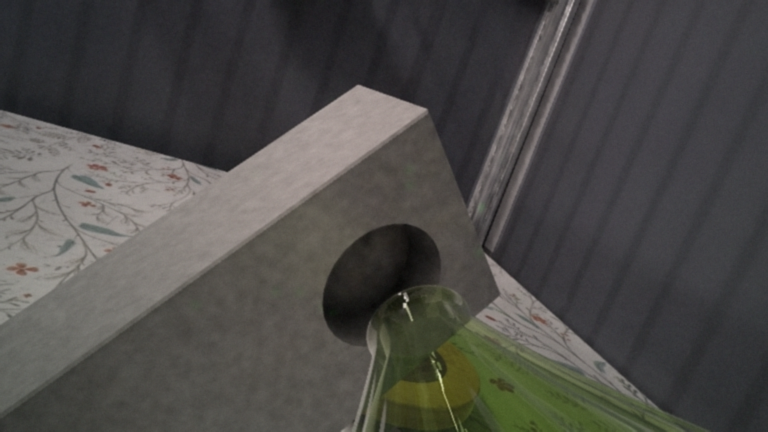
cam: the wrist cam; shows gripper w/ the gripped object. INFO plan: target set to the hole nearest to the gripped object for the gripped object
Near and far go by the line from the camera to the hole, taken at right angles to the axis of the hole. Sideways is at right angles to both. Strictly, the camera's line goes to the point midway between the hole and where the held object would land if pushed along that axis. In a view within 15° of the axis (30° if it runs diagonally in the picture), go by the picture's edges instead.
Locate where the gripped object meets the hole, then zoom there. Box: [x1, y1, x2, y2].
[210, 82, 560, 432]
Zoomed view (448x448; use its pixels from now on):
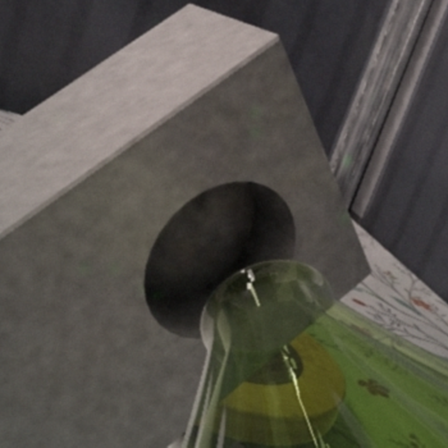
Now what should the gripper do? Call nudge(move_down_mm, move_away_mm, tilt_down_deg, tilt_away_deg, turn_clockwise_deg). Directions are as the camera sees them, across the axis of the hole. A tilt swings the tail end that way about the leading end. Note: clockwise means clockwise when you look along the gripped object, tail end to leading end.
nudge(-1.7, -6.7, -17, 6, 0)
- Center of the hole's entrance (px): [224, 262]
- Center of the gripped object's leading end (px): [266, 311]
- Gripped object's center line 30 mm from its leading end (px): [311, 420]
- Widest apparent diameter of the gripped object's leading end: 136 px
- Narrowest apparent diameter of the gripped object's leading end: 97 px
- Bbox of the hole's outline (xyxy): [144, 181, 295, 338]
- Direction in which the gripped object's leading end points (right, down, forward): [-0.23, -0.50, 0.83]
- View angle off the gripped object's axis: 46°
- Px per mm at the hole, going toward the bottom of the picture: 4.3
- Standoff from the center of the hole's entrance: 0.014 m
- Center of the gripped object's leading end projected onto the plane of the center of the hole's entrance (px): [234, 281]
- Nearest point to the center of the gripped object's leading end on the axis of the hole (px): [255, 291]
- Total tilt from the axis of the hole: 18°
